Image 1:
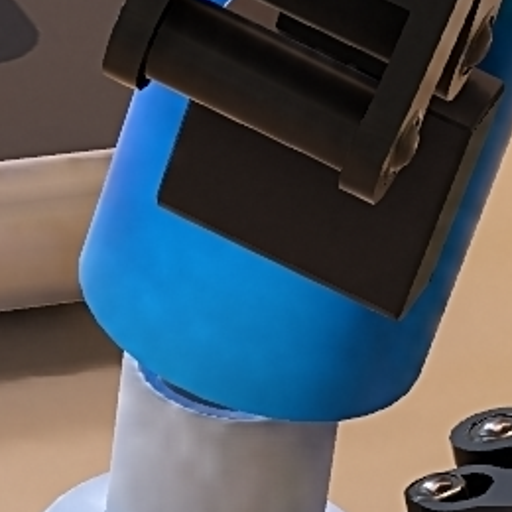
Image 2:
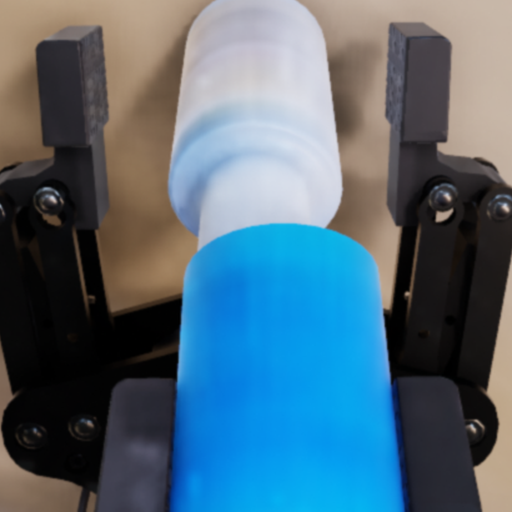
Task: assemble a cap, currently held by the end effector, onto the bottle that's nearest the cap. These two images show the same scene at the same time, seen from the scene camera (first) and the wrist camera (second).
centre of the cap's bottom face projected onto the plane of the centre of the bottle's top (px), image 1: x=248, y=343

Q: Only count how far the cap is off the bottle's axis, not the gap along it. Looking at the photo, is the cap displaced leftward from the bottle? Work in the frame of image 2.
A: No
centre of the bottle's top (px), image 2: x=255, y=269
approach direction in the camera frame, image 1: [-0.14, 0.85, 0.51]
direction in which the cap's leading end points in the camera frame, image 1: [-0.31, 0.78, 0.54]

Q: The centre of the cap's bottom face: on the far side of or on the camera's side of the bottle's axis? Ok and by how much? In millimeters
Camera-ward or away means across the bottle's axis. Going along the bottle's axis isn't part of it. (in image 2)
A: 0 mm

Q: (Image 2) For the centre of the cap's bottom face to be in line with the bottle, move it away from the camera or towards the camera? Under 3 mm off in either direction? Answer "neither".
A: neither
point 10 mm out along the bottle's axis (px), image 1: x=250, y=247
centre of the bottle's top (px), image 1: x=234, y=366
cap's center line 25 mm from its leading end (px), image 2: x=285, y=463
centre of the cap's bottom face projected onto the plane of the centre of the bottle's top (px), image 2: x=281, y=268
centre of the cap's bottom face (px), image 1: x=252, y=309

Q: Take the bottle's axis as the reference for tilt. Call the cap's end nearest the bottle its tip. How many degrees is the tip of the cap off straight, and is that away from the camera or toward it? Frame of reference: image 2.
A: 10°, toward the camera

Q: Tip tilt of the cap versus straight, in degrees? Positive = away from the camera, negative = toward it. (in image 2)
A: -10°
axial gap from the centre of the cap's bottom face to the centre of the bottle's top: 3 mm
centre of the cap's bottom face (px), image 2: x=281, y=283
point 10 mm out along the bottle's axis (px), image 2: x=255, y=324

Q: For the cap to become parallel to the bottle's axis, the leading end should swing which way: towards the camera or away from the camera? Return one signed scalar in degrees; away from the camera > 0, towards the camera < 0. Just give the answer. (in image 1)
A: -3
